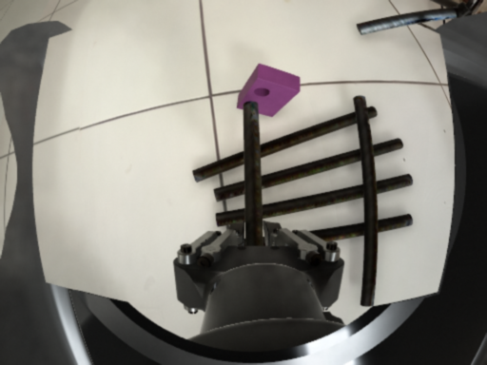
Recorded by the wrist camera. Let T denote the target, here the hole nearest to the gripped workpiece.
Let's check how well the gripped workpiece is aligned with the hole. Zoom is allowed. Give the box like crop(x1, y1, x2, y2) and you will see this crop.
crop(190, 60, 290, 160)
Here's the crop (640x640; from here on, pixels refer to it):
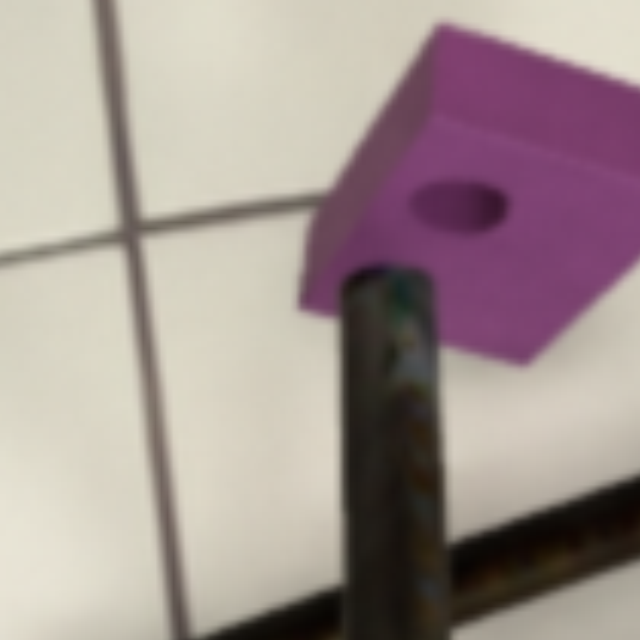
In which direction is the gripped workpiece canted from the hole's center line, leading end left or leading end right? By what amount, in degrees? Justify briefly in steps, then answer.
Leading end at x=388, y=292
50 mm back along its center line: x=396, y=536
If it were straight, that would be at x=362, y=545
The difference has a component of 33.4 px right
At about 5.9 px/mm, that's 33.4 / 5.9 = 5.7 mm
Its tail end leans asin(5.7 / 50) = 7° that way, so its leading end points left
Answer: left, 7 degrees
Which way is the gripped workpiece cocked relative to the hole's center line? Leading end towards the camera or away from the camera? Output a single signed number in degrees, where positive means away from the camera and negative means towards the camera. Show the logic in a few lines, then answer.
If it were straight, the gripped workpiece would be seen about 60° from end-on
It's seen about 56° from end-on
Its tail end leans 60 - 56 = 4° towards the camera, so its leading end points away from the camera
Answer: 4
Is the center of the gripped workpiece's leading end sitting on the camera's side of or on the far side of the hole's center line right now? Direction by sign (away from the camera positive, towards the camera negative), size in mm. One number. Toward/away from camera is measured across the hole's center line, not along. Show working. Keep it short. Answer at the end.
Leading end at x=388, y=292, hole at x=461, y=207
Gap along the axis ≈ 17.0 mm
Pushed straight in, it lands at x=396, y=215
Its miss has a component of 13.8 px away from the camera
Scale that way ≈ 2.86 px/mm
Offset = 13.8 / 2.86 = 4.8 mm
Answer: 4.8
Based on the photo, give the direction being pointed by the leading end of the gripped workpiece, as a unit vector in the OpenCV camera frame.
[-0.01, -0.96, 0.28]
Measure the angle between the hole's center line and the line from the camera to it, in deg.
57 degrees
